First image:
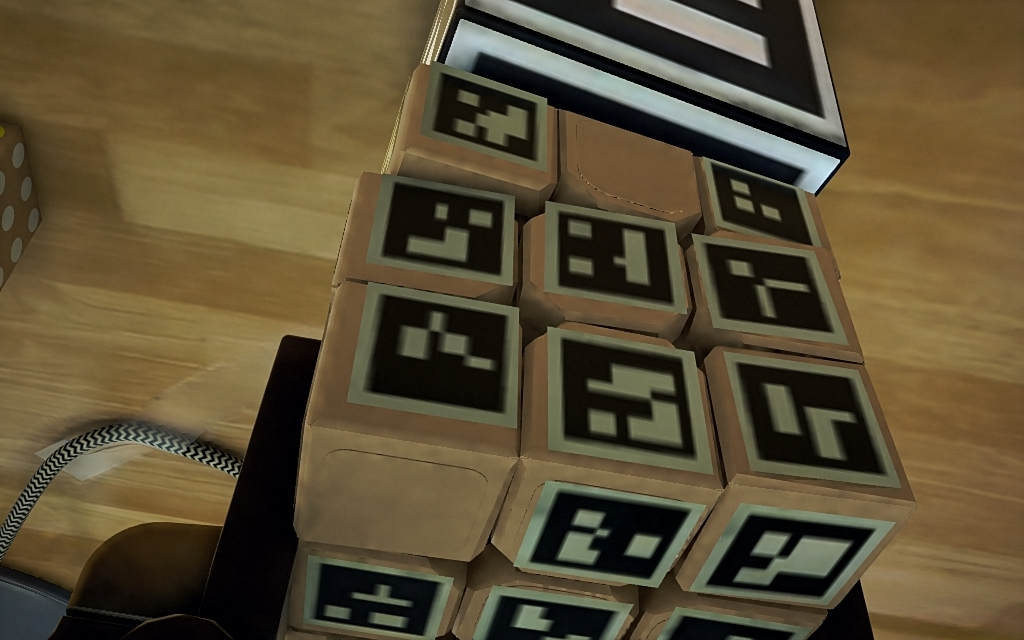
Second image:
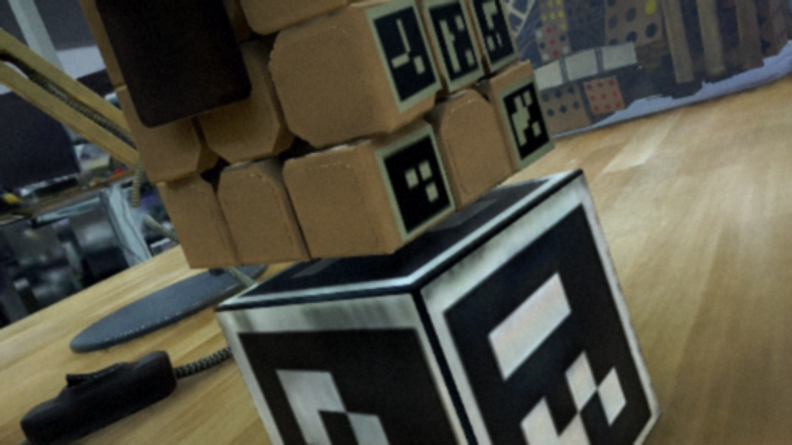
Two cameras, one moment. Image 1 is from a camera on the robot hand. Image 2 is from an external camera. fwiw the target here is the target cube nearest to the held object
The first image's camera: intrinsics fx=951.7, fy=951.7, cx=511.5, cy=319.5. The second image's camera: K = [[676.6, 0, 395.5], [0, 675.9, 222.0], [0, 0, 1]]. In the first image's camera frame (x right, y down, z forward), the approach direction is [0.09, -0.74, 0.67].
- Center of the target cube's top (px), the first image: x=578, y=231
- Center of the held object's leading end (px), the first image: x=553, y=276
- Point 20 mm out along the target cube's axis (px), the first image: x=572, y=331
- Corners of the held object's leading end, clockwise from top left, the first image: x=418, y=52, x=827, y=190, x=649, y=434, x=328, y=347
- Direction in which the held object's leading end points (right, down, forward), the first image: [0.06, -0.70, 0.71]
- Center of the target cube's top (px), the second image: x=396, y=237
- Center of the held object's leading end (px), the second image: x=376, y=210
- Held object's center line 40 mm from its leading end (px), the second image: x=312, y=16
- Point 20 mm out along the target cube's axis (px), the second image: x=360, y=142
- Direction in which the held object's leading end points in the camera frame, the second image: [0.30, 0.93, 0.22]
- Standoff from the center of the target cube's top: 5.9 mm
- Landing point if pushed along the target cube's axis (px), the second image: x=386, y=236
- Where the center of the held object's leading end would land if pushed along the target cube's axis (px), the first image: x=555, y=248

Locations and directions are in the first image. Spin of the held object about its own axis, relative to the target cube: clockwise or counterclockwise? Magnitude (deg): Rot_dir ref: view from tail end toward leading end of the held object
Counterclockwise, 1°

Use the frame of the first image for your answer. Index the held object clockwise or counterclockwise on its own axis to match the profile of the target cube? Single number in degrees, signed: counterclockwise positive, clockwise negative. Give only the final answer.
-1

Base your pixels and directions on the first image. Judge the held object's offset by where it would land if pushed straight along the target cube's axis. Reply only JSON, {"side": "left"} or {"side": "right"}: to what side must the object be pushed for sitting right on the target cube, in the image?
{"side": "right"}

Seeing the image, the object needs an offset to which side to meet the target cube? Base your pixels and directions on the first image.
The right

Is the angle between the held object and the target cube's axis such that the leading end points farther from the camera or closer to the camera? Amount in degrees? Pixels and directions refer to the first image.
Farther, 4°

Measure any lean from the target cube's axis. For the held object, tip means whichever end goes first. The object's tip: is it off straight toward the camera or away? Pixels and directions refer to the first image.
Away, by 4°.

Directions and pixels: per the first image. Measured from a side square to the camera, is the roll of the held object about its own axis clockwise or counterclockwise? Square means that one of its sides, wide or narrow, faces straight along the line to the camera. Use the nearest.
Clockwise

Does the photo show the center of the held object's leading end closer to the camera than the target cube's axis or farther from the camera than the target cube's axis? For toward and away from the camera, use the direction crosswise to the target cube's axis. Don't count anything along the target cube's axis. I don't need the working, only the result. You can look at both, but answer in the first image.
Farther

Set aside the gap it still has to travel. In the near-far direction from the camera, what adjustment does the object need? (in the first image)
Move it nearer the camera.
